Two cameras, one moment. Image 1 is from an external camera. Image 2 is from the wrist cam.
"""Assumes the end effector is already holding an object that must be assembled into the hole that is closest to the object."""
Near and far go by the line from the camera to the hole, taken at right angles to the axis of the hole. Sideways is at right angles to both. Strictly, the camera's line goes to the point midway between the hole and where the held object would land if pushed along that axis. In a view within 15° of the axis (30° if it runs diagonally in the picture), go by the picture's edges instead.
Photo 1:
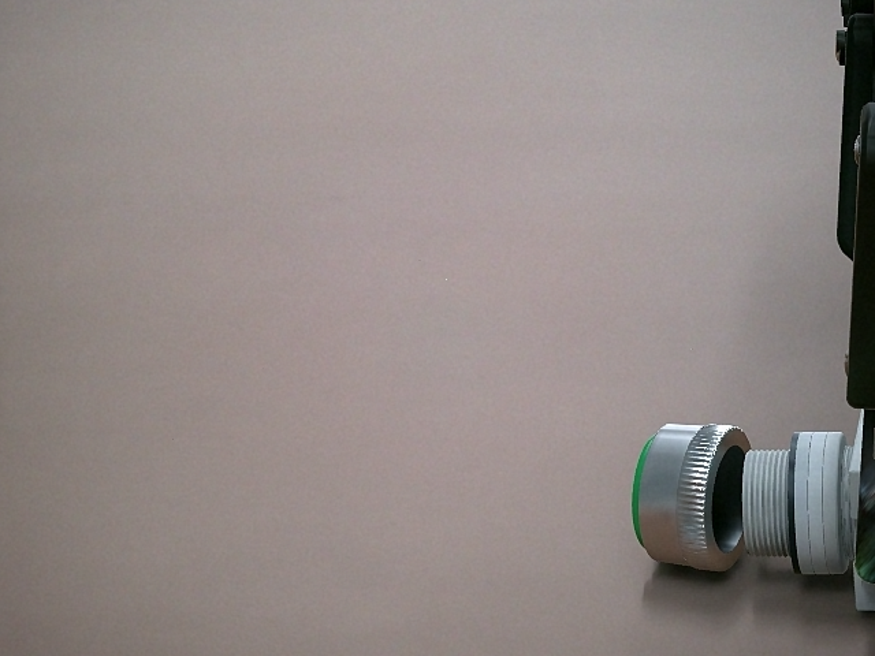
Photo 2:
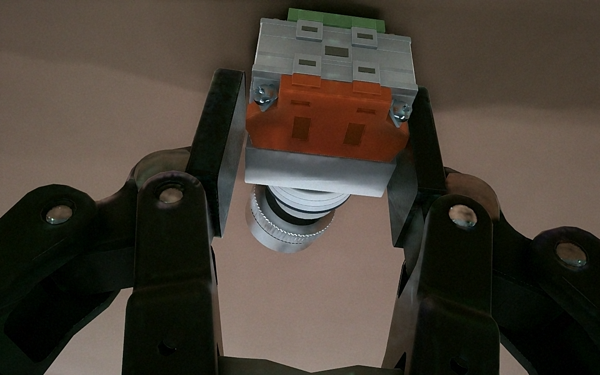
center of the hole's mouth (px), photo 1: (730, 499)
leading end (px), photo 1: (748, 503)
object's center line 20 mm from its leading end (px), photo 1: (851, 502)
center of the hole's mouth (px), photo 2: (296, 196)
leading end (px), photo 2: (306, 191)
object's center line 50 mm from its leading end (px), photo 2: (332, 69)
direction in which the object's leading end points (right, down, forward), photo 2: [-0.11, 0.57, 0.81]
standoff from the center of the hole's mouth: 4.4 mm
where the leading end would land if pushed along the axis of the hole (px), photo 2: (301, 198)
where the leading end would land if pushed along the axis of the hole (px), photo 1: (727, 501)
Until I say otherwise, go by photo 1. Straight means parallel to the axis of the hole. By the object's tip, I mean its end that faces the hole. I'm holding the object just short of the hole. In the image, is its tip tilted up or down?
Down
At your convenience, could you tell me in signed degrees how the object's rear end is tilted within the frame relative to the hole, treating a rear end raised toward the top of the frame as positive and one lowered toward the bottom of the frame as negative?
+6°
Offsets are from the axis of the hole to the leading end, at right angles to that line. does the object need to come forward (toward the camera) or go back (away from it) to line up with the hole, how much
back, 1.7 mm
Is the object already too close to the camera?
Yes
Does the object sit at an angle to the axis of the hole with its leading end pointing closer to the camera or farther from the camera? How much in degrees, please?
closer, 12°
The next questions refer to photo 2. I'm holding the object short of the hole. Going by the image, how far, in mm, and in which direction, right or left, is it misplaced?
1.7 mm, right
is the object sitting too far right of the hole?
yes
